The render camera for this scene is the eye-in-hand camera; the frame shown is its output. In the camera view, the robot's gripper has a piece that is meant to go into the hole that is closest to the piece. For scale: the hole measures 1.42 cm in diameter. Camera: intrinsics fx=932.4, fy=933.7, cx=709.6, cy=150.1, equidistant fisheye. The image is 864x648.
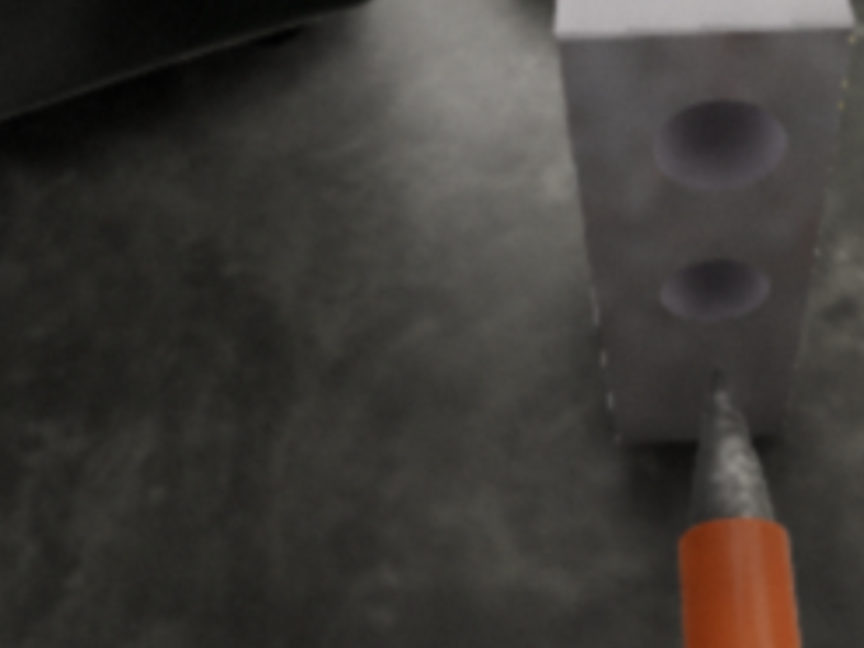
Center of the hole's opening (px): (715,292)
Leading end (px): (718,370)
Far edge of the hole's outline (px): (718,320)
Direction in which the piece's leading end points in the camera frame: [-0.07, -0.70, 0.71]
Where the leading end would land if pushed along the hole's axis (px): (710,293)
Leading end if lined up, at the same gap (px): (723,369)
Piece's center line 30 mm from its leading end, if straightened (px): (742,606)
